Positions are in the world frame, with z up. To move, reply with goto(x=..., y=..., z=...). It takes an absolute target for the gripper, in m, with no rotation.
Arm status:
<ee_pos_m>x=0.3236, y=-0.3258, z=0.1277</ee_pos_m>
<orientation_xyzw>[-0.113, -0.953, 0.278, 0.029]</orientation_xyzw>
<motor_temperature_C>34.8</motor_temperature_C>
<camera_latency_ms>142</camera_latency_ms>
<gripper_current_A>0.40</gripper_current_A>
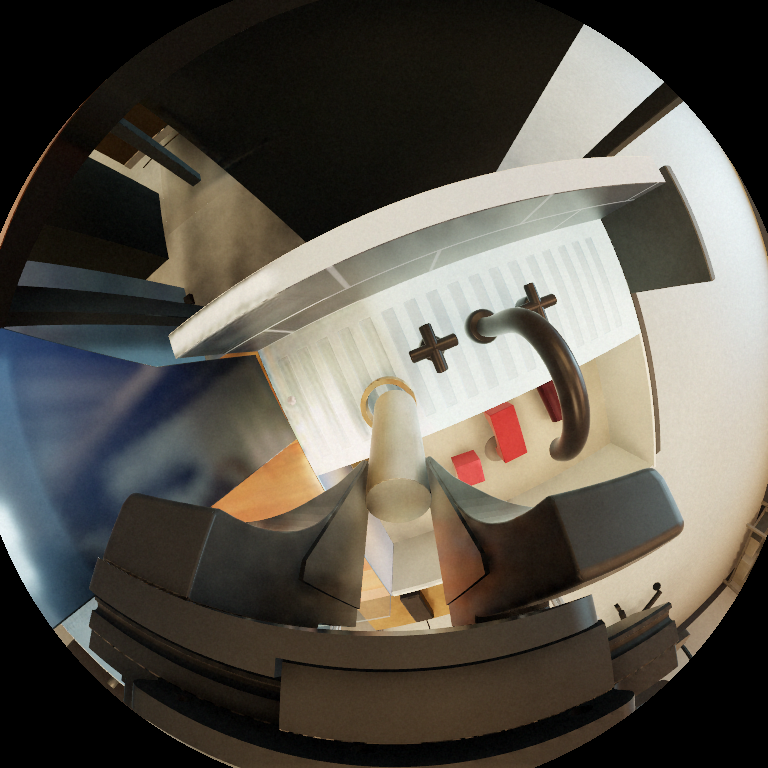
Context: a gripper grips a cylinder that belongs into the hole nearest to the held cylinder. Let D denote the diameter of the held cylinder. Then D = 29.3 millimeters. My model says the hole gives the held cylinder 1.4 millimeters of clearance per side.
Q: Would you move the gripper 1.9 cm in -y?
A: goto(x=0.3236, y=-0.3448, z=0.1277)
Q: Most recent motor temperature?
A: 34.8 C
